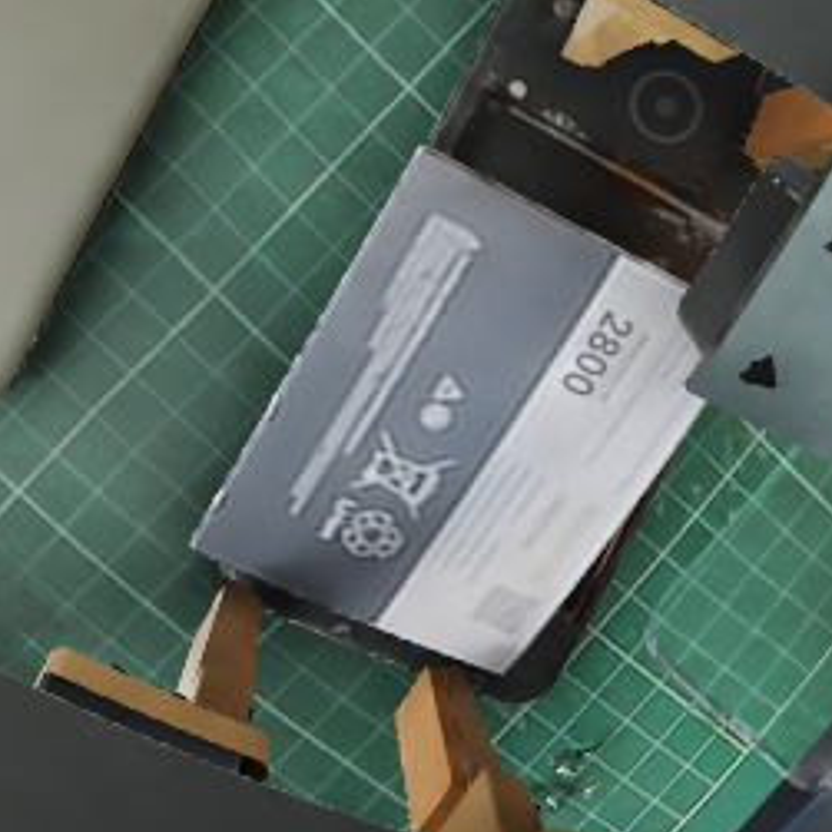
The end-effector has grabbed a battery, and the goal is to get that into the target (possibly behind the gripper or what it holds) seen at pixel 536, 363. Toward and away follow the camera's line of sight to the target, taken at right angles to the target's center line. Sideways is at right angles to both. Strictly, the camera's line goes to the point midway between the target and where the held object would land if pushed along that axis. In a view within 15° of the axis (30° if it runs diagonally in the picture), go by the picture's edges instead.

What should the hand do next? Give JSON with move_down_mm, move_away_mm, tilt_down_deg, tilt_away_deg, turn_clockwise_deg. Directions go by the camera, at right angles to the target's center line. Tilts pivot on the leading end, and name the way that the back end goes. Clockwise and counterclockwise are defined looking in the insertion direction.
{"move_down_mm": -16.5, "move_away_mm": 10.8, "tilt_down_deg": -20, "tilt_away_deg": 1, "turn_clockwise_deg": 0}
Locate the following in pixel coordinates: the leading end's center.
(466, 438)
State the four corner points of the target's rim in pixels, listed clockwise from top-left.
(486, 76), (766, 235), (579, 624), (273, 494)
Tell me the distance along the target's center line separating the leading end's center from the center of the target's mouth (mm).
18
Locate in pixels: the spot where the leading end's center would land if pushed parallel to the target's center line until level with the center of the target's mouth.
(439, 418)
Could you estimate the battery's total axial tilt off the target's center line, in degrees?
20
